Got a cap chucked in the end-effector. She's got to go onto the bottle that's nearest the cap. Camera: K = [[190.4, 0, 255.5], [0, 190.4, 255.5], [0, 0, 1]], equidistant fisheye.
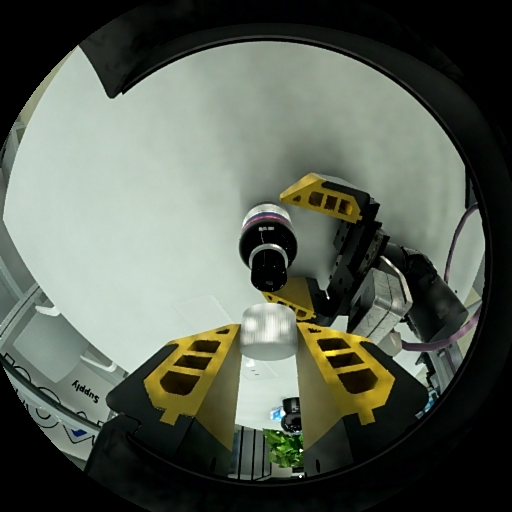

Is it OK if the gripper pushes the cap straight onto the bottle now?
No. Tilt the cap's rear end 8.5 degrees towards the camera, pivoting on its leading end. Then slide it straight on.
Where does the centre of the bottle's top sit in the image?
(268, 279)
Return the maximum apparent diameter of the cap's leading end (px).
53 px
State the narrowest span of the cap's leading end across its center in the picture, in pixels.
27 px
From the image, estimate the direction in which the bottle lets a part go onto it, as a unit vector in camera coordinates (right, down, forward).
[0.04, -0.54, 0.84]
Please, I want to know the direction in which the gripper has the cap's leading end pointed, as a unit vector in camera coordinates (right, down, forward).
[0.05, -0.66, 0.75]
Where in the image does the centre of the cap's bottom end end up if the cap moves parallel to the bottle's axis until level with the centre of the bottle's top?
(268, 279)
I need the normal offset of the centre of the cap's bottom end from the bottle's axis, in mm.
1 mm
